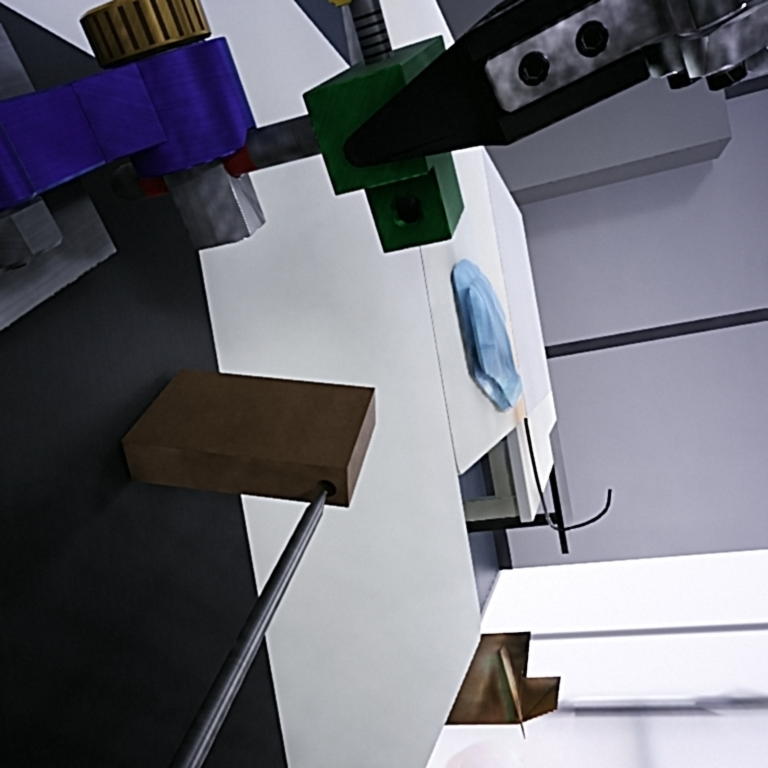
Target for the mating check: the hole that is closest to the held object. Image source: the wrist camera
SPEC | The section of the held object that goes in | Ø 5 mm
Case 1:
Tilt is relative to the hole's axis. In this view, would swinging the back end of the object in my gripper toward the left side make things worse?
Yes
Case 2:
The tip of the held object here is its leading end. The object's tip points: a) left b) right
b
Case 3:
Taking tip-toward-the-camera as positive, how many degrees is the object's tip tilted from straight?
-9 degrees
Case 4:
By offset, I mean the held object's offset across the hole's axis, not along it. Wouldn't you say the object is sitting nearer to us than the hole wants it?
Yes
